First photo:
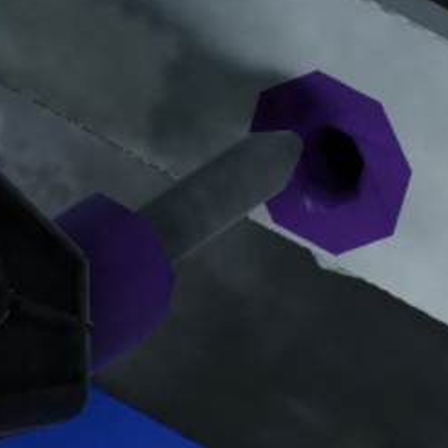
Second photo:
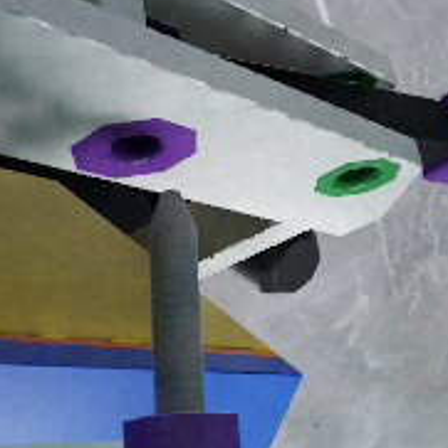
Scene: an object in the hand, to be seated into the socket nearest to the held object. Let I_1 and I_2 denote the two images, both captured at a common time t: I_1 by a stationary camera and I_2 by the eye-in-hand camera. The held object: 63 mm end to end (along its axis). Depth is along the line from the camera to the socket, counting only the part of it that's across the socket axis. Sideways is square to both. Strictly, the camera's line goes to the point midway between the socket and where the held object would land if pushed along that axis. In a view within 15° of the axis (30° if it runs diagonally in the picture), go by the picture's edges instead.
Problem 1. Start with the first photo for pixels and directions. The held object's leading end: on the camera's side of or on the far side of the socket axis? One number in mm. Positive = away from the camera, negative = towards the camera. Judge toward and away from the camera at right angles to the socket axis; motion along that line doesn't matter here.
-4.3

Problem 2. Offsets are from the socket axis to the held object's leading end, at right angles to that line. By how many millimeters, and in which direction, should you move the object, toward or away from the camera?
4.3 mm away from the camera

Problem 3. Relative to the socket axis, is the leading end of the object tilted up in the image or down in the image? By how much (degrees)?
Up, 2°

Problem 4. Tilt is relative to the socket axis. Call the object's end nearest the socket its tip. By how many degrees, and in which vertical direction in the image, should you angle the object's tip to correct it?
2° down

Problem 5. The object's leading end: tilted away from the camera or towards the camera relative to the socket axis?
Towards

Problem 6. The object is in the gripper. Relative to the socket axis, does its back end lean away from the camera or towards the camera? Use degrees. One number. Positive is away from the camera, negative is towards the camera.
+6
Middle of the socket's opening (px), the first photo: (326, 163)
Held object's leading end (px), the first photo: (293, 142)
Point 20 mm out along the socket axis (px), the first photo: (215, 233)
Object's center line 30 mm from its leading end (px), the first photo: (101, 272)
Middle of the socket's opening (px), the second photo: (135, 150)
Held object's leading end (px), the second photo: (170, 191)
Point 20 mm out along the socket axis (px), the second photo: (154, 289)
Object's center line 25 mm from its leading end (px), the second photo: (179, 390)
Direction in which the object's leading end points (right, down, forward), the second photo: [-0.07, -0.91, 0.41]
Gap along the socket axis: 8.6 mm
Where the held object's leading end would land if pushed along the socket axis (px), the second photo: (161, 133)
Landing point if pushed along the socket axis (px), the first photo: (340, 113)
